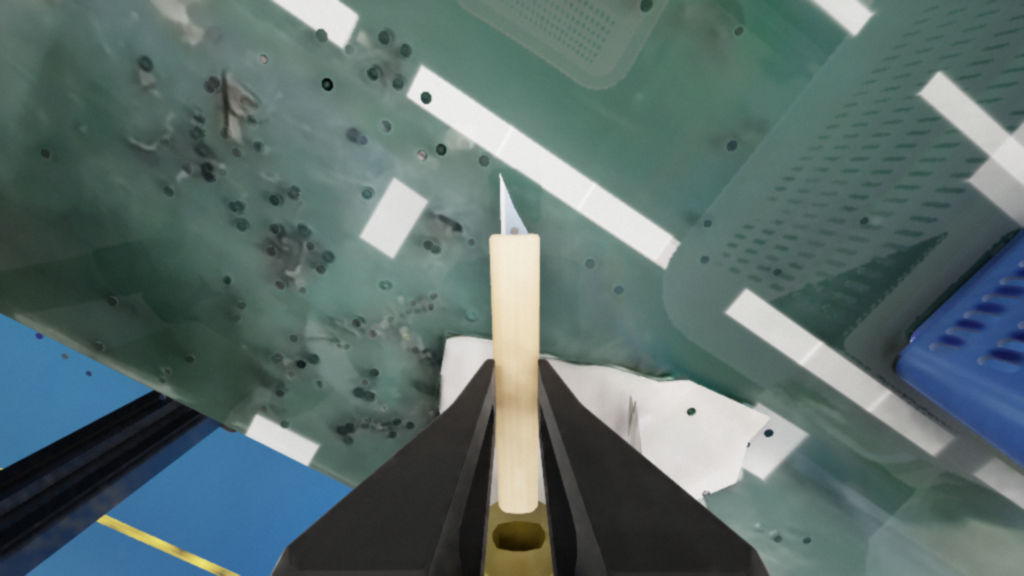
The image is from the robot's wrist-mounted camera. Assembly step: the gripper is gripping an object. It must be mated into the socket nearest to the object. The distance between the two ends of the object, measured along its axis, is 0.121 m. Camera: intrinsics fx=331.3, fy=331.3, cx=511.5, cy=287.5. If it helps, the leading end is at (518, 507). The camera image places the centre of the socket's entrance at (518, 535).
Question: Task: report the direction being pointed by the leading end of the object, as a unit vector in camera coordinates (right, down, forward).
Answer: [0.02, 0.97, 0.25]

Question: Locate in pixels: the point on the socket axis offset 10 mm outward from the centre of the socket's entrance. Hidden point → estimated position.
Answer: (518, 515)

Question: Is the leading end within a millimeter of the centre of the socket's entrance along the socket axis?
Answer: No

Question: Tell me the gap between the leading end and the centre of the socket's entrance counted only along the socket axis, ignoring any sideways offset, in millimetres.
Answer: 11.8 mm

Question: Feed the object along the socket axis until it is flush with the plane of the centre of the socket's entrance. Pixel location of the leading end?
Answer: (518, 531)

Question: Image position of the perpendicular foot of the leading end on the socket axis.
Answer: (518, 511)

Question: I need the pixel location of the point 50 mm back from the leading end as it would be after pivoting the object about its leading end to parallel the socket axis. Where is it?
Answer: (515, 391)

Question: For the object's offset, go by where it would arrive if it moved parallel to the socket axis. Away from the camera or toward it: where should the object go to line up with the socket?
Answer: Toward it

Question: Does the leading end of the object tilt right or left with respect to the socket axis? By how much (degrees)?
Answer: 0 deg

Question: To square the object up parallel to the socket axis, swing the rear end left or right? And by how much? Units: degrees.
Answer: 0 deg

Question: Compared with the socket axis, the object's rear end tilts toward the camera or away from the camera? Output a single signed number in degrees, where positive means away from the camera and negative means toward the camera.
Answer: 0
